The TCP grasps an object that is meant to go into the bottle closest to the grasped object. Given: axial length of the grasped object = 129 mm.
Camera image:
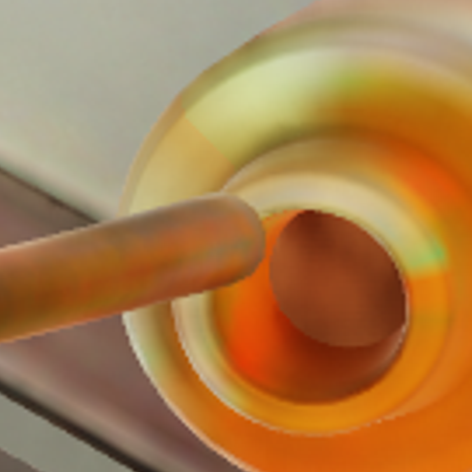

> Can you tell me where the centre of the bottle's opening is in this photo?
[306, 304]
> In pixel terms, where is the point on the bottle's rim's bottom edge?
[303, 401]
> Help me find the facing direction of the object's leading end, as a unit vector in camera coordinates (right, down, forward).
[0.49, 0.00, 0.87]
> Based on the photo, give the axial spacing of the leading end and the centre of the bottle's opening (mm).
4.3
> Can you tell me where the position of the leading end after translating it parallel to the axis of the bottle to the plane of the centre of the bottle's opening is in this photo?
[239, 230]
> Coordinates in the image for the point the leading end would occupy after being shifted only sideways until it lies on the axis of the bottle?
[293, 314]
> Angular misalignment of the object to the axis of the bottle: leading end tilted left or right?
Right
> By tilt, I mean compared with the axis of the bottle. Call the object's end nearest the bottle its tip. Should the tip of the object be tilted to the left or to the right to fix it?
The tip should be tilted to the left.
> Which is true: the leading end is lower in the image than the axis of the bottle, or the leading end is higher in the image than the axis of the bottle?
Higher
